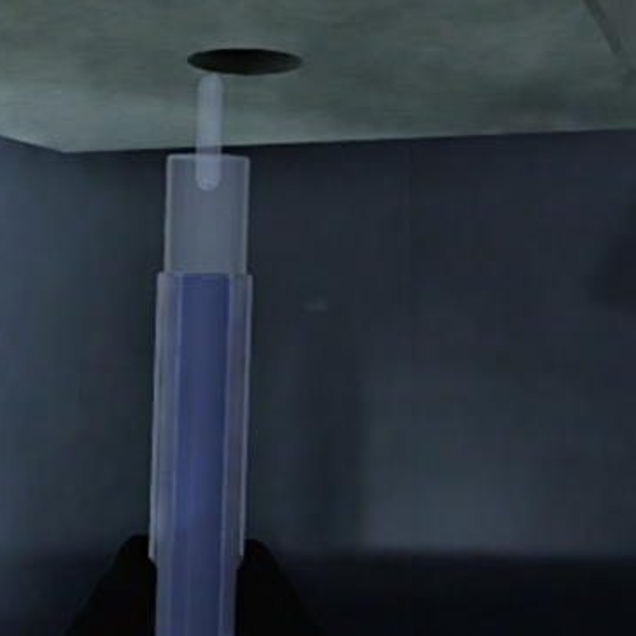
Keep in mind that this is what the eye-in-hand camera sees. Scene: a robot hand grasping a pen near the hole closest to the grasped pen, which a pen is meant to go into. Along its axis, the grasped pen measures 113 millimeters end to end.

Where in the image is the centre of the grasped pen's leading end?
(211, 74)
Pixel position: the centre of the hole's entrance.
(245, 62)
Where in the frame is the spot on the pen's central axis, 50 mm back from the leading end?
(194, 614)
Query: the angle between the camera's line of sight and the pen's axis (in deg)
81°
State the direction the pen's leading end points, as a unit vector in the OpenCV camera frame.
[0.03, -1.00, -0.01]
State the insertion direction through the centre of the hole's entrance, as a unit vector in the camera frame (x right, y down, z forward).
[0.04, -1.00, 0.05]
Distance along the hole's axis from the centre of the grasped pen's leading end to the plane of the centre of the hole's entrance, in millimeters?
0.2 mm
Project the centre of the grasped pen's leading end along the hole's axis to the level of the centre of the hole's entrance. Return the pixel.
(211, 72)
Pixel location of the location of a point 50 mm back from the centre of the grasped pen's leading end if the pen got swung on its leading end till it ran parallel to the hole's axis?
(190, 623)
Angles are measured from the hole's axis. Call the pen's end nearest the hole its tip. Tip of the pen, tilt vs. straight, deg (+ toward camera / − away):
3°
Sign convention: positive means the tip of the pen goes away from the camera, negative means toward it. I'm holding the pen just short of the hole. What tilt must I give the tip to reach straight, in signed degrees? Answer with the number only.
3
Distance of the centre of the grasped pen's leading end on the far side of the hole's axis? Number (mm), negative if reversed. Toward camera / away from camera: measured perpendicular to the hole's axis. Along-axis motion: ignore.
4.4
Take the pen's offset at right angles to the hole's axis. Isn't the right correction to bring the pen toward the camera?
Yes
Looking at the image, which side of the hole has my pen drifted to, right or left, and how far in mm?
Left, 3.0 mm
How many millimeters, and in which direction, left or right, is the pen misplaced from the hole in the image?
3.0 mm, left
